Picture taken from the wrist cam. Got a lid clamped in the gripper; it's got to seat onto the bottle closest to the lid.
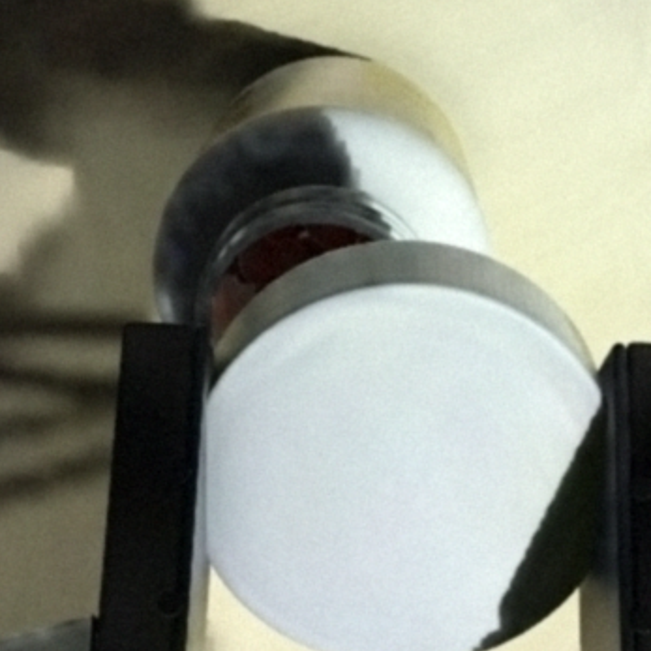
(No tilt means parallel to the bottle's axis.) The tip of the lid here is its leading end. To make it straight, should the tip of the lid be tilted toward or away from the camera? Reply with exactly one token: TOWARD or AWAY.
AWAY

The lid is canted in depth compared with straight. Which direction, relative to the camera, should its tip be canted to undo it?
Away from the camera

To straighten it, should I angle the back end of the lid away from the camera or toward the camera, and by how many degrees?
Toward the camera, 5 degrees

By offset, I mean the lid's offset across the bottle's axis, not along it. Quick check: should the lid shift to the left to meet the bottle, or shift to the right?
It should shift to the left.

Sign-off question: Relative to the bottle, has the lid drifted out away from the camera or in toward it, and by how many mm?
In toward the camera, 12 mm

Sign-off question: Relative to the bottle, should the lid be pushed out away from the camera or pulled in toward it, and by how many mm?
Out away from the camera, 12 mm

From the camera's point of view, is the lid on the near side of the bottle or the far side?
The near side.
